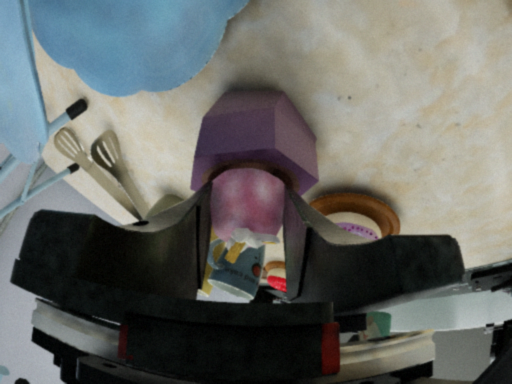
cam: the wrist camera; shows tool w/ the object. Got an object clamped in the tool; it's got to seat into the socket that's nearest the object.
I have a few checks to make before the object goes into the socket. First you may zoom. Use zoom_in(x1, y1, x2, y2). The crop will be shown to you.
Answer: zoom_in(170, 120, 330, 280)
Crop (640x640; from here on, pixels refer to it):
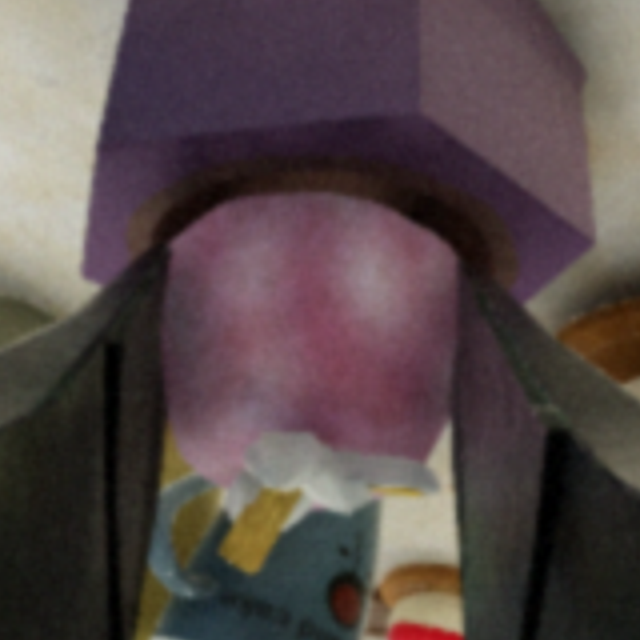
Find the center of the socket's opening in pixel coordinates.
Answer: (321, 263)
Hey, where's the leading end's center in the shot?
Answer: (313, 293)
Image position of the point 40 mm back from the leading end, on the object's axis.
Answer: (298, 510)
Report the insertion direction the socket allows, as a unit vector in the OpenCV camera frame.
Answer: [0.04, -0.91, 0.42]
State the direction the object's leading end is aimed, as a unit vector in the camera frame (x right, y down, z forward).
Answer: [0.04, -0.80, 0.60]
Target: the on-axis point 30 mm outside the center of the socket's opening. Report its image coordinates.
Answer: (311, 430)
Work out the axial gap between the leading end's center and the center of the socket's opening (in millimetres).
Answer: 5.9 mm
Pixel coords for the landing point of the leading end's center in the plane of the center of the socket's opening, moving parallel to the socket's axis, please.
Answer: (315, 262)
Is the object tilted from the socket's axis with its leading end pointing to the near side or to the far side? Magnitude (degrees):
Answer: Far side, 12°
